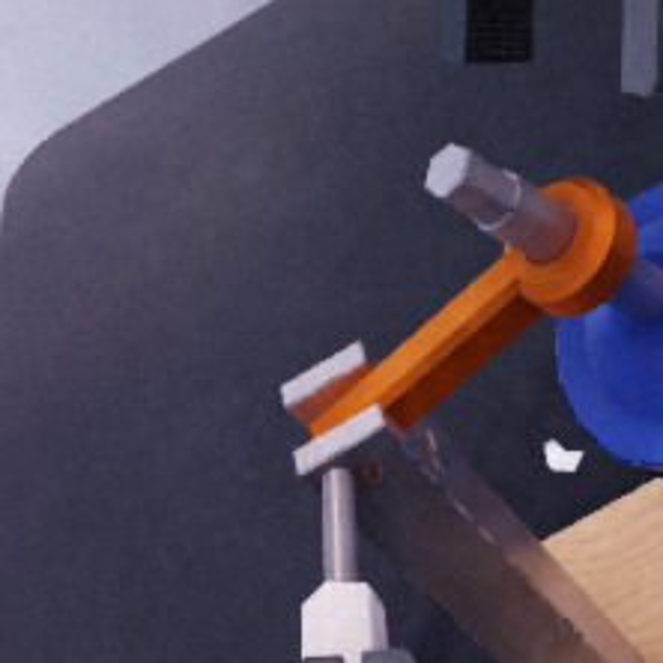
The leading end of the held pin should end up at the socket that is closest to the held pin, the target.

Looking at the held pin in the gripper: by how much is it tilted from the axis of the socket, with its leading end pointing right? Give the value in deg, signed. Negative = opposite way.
+8
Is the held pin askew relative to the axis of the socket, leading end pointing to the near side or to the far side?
far side
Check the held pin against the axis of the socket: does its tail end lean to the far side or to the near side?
near side
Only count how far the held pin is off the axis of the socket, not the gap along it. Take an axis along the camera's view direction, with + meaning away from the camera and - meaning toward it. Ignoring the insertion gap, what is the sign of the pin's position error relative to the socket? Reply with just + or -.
-
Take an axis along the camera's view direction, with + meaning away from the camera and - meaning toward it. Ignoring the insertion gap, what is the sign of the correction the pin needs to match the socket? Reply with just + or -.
+
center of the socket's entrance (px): (365, 475)
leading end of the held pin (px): (337, 476)
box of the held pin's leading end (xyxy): [322, 464, 353, 488]
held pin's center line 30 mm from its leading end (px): (343, 616)
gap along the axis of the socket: 1.8 mm
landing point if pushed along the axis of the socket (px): (336, 468)
